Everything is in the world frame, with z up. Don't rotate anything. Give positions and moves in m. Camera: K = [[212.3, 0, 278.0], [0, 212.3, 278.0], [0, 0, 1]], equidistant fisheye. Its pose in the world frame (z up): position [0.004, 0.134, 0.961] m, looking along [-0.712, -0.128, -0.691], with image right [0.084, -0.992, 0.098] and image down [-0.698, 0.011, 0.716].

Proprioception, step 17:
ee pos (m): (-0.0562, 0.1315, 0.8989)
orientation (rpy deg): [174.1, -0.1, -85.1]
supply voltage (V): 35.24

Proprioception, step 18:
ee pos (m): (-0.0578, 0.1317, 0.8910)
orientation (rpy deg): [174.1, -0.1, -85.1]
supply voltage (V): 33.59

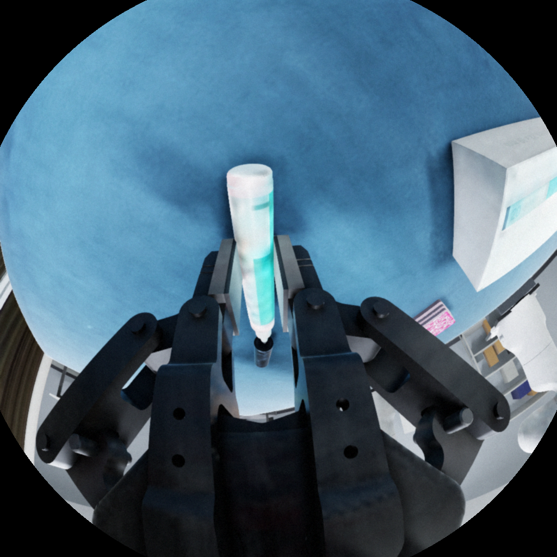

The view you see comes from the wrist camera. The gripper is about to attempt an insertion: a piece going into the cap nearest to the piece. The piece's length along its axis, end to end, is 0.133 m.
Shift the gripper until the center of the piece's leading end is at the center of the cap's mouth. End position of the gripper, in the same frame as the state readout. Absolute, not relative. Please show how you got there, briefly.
Now at (-0.0578, 0.1317, 0.8910)
Move by (-0.0046, 0.0005, -0.0023)
x: -0.0578 - 0.0046 = -0.0624
y: 0.1317 + 0.0005 = 0.1322
z: 0.8910 - 0.0023 = 0.8887
Answer: (-0.0624, 0.1322, 0.8887)
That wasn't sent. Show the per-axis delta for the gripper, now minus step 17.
(-0.0016, 0.0002, -0.0079)
